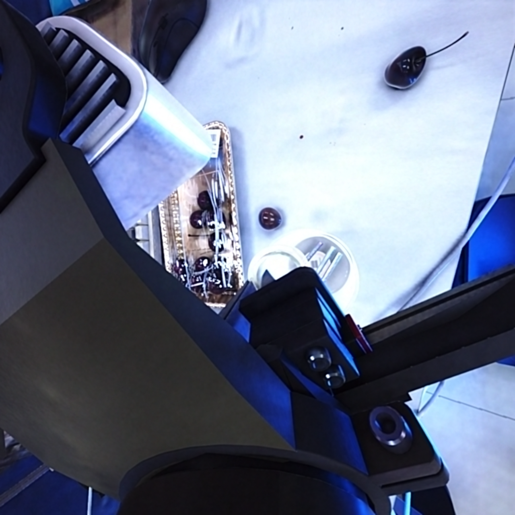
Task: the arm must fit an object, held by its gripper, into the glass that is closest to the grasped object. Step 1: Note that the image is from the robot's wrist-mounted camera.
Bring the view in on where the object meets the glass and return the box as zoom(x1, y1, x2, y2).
zoom(180, 140, 370, 330)
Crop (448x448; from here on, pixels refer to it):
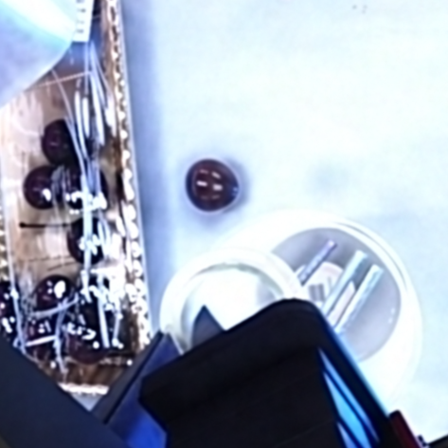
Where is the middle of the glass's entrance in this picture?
(288, 328)
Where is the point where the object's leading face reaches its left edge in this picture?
(174, 309)
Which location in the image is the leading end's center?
(238, 311)
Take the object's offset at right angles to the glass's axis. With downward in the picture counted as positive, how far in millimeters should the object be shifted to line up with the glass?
+7.3 mm
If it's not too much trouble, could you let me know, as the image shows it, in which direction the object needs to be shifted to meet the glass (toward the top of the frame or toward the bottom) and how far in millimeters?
Toward the bottom of the frame, 7.3 mm
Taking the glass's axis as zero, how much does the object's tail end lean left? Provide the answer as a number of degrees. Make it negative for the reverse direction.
-11
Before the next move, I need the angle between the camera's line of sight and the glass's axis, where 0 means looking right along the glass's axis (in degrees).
17°
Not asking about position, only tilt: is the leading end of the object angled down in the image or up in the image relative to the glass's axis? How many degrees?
up, 1°
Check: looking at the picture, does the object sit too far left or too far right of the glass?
Too far left
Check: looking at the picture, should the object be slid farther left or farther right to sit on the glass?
Farther right
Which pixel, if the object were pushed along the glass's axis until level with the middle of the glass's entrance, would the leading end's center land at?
(253, 304)
